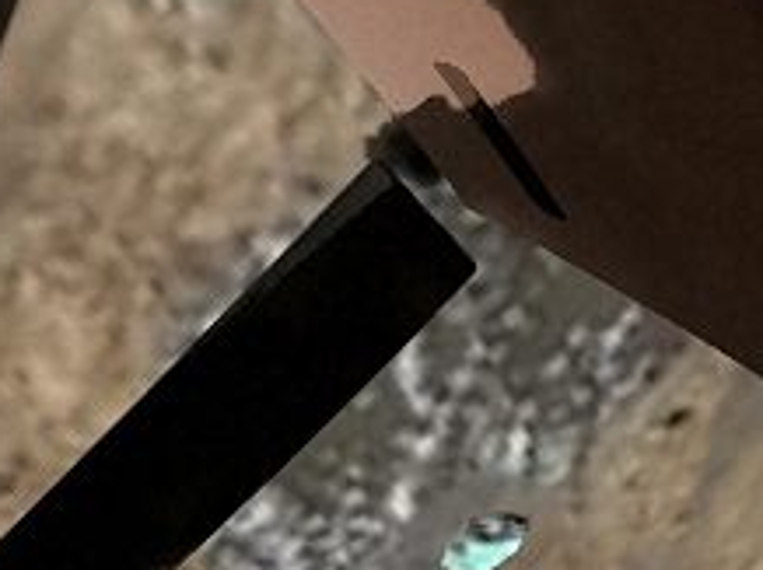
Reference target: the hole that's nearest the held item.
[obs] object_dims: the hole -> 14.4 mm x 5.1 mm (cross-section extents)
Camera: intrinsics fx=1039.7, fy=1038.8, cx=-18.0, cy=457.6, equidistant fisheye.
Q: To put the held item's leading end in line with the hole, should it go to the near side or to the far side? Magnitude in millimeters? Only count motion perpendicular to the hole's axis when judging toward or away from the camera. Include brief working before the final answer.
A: Leading end at [428, 212], hole at [501, 141]
Gap along the axis ≈ 7.6 mm
Pushed straight in, it lands at [503, 142]
Its miss has a component of 0.2 px to the near side
Scale that way ≈ 3.57 px/mm
Offset = 0.2 / 3.57 = 0.1 mm
Answer: Far side, 0.1 mm
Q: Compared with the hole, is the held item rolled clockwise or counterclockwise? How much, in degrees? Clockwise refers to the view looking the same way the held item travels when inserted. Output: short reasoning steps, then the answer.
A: Across its leading end, its midline runs from [375, 156] to [479, 267]
Matched to the hole, that would run from [380, 157] to [472, 264]
So it's rolled about 13° counterclockwise
Answer: Counterclockwise, 13°
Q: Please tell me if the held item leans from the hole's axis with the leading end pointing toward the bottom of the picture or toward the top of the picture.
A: Up
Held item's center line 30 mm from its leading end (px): [133, 509]
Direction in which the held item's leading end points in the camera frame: [0.66, -0.69, -0.29]
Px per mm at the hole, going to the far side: 3.6
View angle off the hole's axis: 75°
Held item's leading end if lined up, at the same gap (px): [427, 211]
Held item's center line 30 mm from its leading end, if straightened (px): [118, 491]
